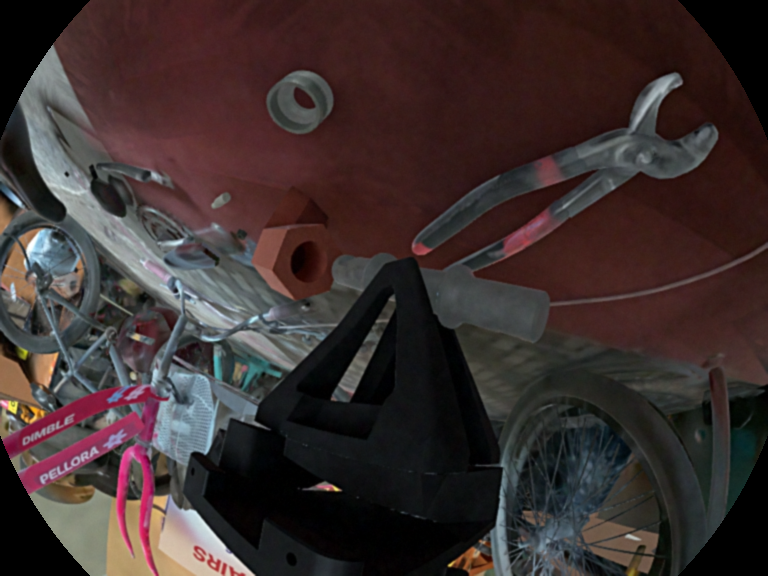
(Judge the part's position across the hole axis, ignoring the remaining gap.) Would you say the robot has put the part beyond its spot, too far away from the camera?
Yes
